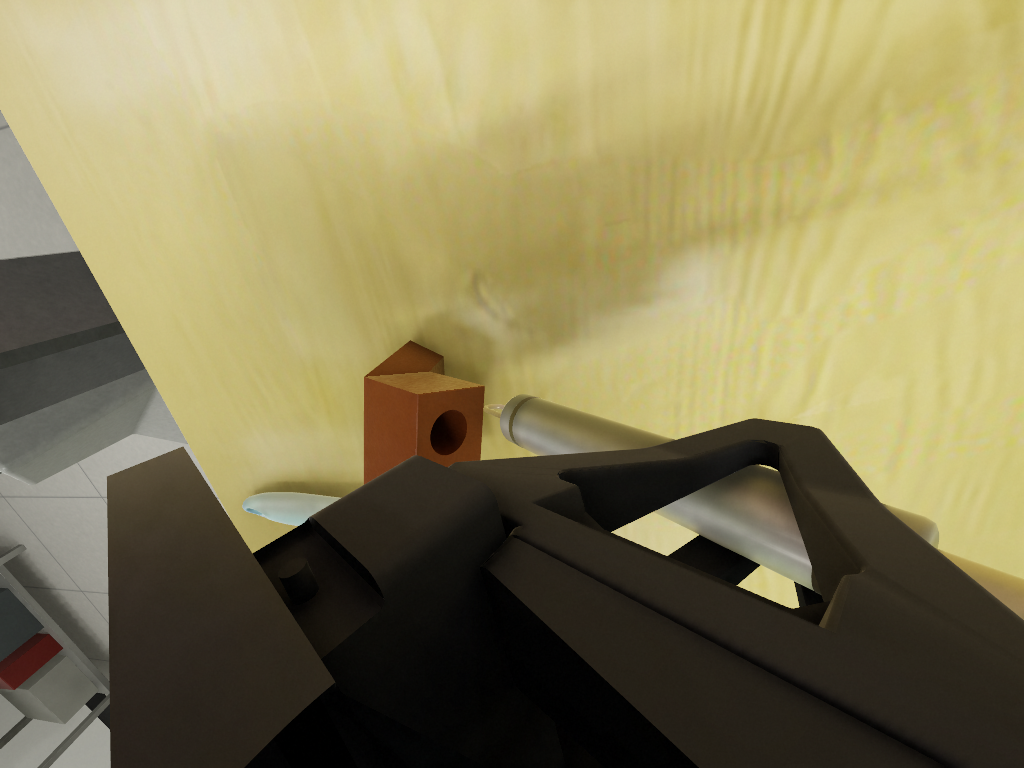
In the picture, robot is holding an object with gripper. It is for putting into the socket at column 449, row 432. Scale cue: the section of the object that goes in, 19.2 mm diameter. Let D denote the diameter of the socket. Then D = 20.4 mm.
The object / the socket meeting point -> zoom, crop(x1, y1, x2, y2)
crop(380, 240, 700, 560)
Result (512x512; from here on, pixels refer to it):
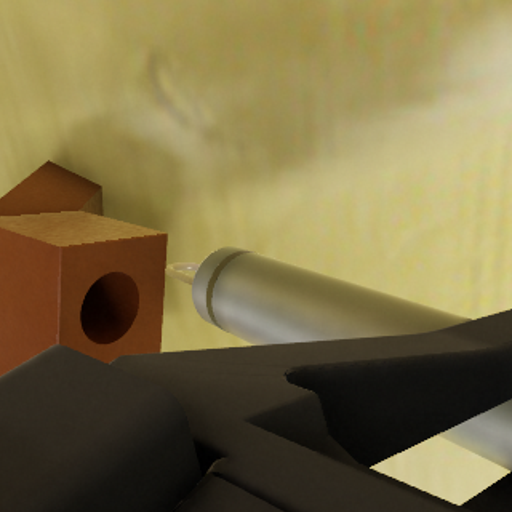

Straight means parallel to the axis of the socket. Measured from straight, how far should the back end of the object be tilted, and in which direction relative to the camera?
12°, away from the camera

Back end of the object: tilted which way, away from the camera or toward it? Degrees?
Toward the camera, 12°

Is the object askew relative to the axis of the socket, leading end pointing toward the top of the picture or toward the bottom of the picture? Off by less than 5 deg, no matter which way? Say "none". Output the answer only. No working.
none

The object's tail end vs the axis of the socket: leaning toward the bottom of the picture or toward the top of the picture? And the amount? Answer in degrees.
down, 4 deg

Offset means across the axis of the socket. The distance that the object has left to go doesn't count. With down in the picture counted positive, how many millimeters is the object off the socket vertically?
-16.2 mm

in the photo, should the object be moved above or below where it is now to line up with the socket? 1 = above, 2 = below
2

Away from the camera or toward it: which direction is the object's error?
Away from the camera.
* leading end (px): (175, 266)
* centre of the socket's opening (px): (111, 308)
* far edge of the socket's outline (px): (136, 315)
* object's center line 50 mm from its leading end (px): (309, 319)
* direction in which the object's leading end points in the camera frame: [-0.58, -0.17, 0.80]
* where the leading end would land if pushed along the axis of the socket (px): (136, 254)
